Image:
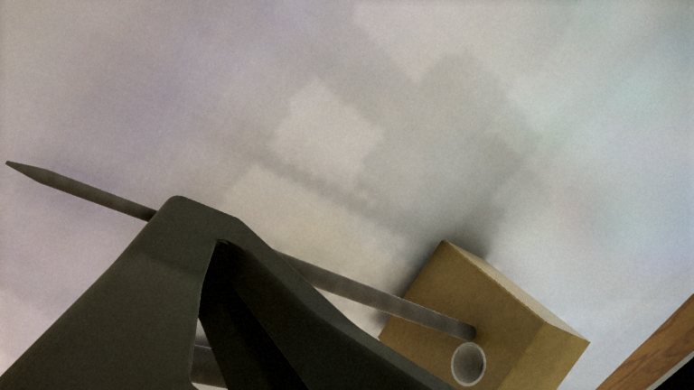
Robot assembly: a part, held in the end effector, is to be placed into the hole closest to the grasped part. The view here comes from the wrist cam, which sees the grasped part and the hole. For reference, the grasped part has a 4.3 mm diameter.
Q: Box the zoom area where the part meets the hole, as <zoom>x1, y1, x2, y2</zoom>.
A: <zoom>370, 230, 530, 390</zoom>
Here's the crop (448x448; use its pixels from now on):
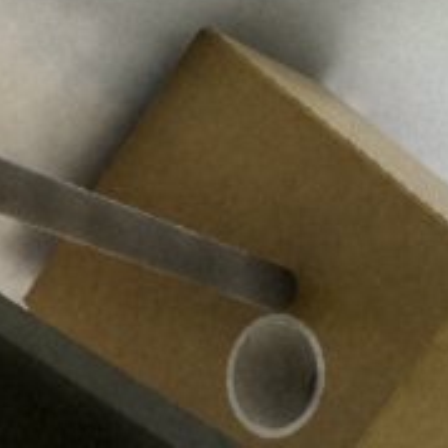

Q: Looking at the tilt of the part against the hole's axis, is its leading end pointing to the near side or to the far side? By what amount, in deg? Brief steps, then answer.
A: If it were straight, the part would be seen about 39° from end-on
It's seen about 38° from end-on
Its back end leans 39 - 38 = 1° to the near side, so its leading end points to the far side
Answer: 1 degree to the far side

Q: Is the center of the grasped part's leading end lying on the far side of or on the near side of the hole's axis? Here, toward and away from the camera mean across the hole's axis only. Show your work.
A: Leading end at (278, 289), hole at (274, 374)
Gap along the axis ≈ 0.5 mm
Pushed straight in, it lands at (281, 290)
Its miss has a component of 15.0 px to the far side
Scale that way ≈ 8.55 px/mm
Offset = 15.0 / 8.55 = 1.8 mm
Answer: far side

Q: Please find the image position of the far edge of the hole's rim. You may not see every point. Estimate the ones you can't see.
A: (235, 359)

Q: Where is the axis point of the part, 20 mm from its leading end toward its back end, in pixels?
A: (142, 238)

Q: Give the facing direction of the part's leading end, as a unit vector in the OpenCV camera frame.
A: [0.74, 0.38, 0.55]

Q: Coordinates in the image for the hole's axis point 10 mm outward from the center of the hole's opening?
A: (205, 352)

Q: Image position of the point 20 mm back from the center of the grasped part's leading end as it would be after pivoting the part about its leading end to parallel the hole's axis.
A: (139, 236)

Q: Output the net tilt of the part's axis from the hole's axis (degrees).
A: 1
